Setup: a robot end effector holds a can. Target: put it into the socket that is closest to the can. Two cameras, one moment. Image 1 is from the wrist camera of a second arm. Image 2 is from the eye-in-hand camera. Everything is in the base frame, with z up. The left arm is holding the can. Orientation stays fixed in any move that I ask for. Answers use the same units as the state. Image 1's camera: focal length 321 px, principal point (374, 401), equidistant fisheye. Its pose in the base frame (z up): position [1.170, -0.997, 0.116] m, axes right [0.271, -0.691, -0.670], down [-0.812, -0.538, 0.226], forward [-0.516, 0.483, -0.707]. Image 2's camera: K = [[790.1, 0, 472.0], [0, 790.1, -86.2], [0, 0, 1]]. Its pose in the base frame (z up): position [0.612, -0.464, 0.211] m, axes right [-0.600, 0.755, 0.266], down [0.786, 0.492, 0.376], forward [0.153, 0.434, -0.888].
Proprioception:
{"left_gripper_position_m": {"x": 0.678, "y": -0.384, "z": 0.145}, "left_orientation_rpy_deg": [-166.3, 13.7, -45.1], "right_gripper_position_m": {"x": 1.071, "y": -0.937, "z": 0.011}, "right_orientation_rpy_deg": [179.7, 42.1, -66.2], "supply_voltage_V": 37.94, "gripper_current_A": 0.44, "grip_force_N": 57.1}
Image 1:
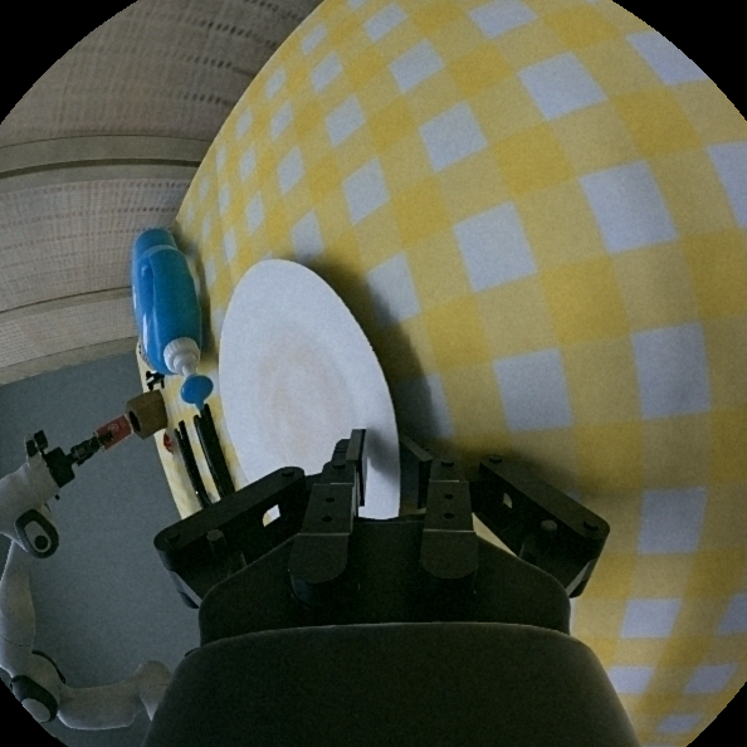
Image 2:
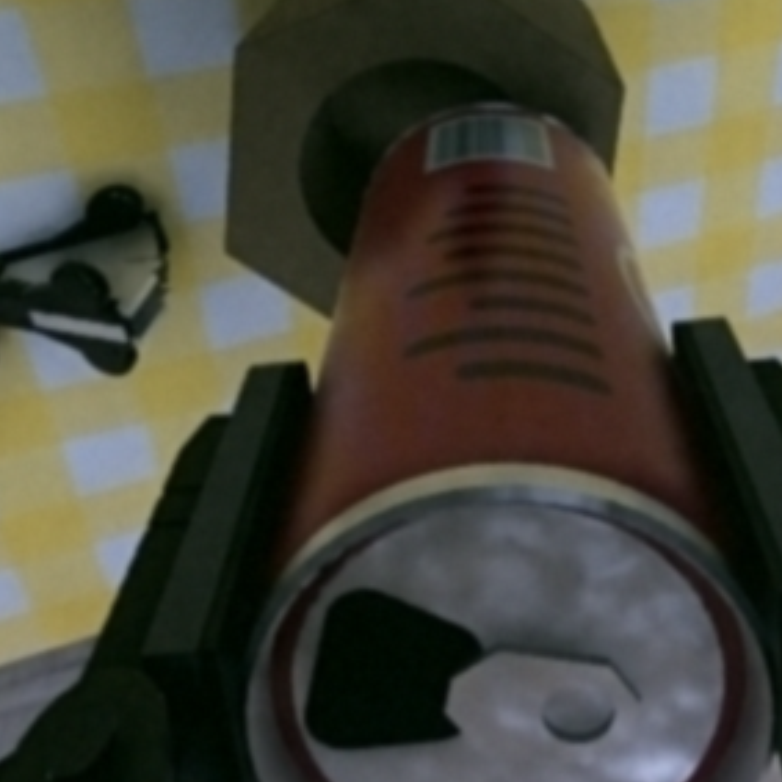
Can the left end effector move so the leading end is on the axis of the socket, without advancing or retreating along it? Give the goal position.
{"x": 0.686, "y": -0.396, "z": 0.140}
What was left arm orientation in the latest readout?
[-166.3, 13.7, -45.1]
